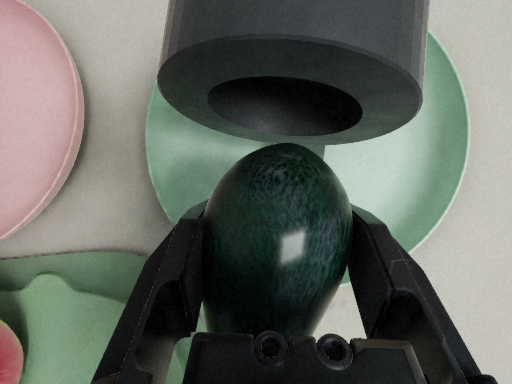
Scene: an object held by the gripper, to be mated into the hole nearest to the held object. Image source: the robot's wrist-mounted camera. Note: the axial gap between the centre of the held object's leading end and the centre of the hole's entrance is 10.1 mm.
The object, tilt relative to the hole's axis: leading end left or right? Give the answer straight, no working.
Right
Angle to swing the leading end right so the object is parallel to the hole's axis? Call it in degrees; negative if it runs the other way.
-6
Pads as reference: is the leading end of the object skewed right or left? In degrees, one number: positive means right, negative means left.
+11
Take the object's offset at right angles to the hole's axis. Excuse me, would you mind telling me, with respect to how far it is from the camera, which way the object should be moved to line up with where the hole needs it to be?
Nearer the camera
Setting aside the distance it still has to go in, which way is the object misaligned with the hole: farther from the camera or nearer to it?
Farther
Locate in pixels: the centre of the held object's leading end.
(294, 144)
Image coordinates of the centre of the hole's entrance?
(283, 113)
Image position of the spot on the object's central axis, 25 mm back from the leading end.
(281, 205)
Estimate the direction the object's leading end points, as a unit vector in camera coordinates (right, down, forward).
[0.22, -0.97, 0.08]
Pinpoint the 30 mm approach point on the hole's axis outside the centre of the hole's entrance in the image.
(274, 190)
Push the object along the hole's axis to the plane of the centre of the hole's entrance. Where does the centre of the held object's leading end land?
(297, 120)
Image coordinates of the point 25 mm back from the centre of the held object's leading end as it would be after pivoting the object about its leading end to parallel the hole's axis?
(287, 206)
